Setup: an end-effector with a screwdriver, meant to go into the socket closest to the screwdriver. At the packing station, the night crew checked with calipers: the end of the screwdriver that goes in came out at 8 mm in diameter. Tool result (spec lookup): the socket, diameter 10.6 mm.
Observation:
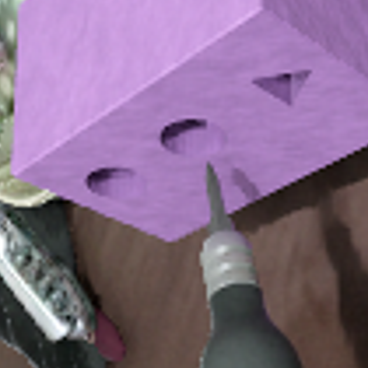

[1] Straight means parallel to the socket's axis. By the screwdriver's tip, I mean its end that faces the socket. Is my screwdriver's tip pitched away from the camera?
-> Yes.
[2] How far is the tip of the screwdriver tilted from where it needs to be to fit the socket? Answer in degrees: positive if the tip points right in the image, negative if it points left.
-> -8.7°
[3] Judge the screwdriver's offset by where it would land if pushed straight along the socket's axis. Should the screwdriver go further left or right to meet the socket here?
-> left
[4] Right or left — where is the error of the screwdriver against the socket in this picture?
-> Right
